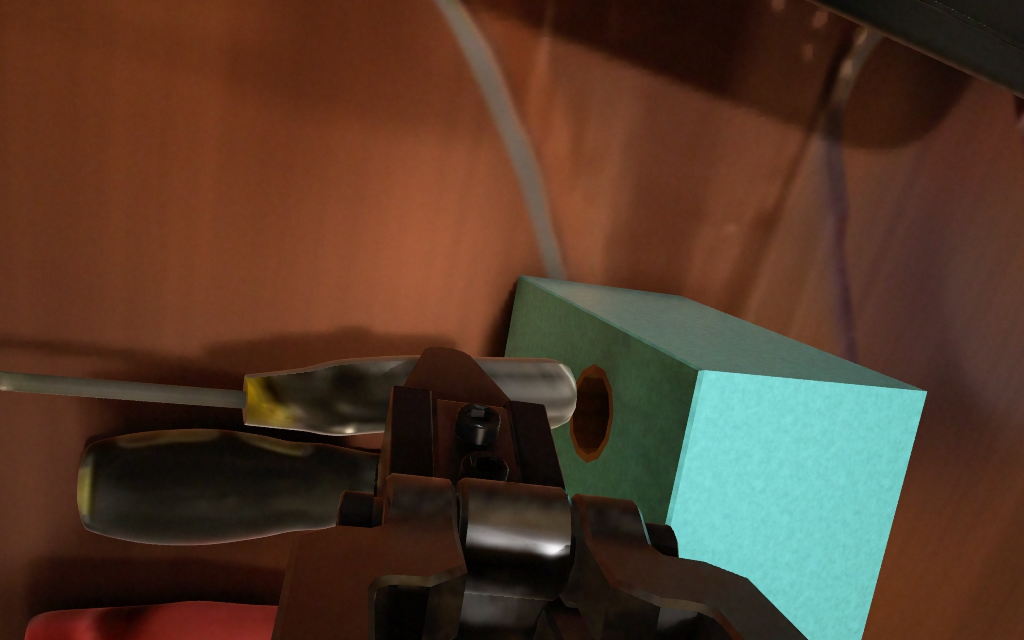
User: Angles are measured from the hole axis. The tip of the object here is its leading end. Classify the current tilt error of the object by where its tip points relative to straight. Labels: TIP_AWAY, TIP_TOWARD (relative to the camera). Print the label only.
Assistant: TIP_AWAY

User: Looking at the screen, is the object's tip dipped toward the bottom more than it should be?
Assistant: No

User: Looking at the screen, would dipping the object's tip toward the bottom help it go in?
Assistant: Yes

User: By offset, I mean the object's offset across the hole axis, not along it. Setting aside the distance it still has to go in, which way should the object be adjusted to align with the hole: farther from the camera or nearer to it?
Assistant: Farther

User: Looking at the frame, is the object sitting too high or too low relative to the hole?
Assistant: Too high

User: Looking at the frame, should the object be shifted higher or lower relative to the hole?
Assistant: Lower
